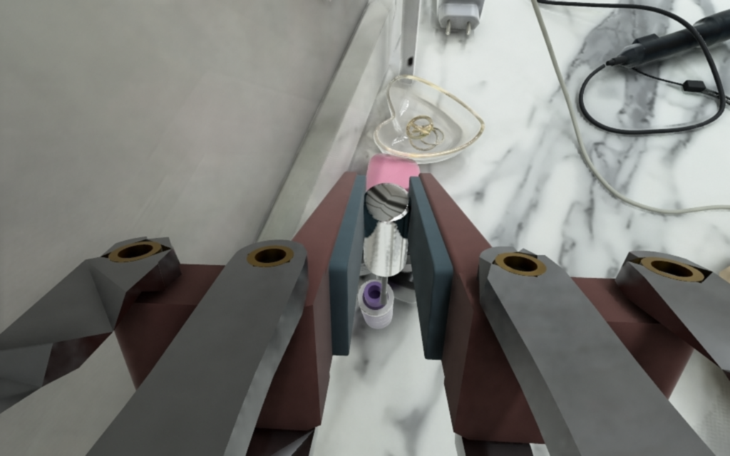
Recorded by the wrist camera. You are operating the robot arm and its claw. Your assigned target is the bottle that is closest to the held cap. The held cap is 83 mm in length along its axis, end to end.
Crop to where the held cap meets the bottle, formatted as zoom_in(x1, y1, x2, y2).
zoom_in(330, 250, 430, 350)
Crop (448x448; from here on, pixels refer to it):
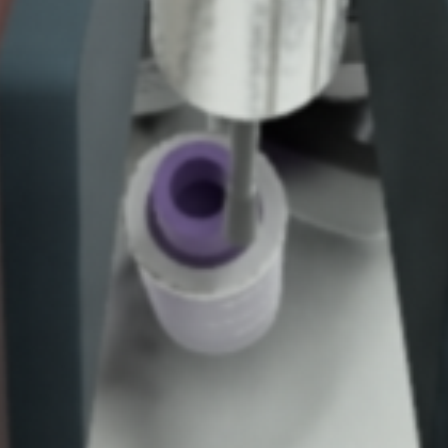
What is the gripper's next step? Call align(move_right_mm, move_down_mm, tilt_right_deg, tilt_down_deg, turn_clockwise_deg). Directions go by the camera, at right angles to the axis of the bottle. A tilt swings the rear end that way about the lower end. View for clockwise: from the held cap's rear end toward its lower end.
align(-4.5, -5.4, -2, 8, 0)
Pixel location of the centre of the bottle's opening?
(200, 187)
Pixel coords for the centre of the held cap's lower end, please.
(240, 230)
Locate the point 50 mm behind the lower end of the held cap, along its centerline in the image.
(247, 20)
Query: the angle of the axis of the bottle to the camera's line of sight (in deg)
14°
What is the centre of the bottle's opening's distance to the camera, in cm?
17.5 cm
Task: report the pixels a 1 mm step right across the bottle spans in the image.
8.7
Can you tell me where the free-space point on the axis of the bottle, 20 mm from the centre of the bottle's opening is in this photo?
(192, 140)
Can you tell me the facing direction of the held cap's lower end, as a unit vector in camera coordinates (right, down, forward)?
[0.04, 0.54, 0.84]
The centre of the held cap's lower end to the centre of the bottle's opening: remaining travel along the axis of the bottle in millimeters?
Unclear from nearly end-on: about 0 to 17 mm. A side view would settle it.
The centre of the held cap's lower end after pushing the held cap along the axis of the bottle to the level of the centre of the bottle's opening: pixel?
(240, 234)
